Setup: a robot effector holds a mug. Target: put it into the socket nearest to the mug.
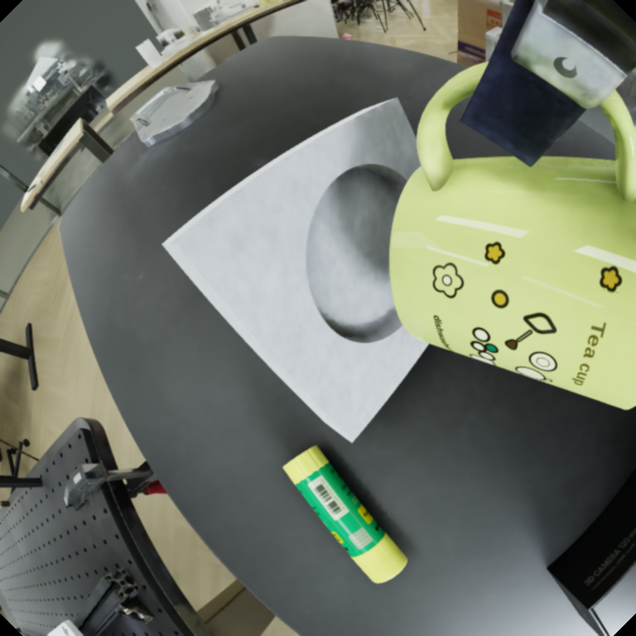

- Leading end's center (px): (440,252)
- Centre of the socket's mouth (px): (381,254)
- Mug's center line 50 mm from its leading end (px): (547,268)
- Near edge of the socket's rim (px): (305,250)
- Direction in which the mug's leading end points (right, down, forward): [-0.64, -0.22, 0.74]
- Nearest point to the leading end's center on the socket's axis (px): (422,259)
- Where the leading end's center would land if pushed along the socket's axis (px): (401,248)
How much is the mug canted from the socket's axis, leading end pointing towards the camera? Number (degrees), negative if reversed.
3.9
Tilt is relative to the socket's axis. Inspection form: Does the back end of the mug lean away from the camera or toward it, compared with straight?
The back end leans 3.9° away from the camera.
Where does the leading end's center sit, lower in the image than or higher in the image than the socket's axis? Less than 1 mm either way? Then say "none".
Higher
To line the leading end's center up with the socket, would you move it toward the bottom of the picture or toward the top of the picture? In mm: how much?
Down, 4.0 mm
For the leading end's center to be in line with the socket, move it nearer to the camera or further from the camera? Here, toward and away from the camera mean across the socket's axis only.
Nearer
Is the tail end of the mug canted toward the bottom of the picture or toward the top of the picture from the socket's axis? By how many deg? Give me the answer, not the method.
Down, 0.2 degrees
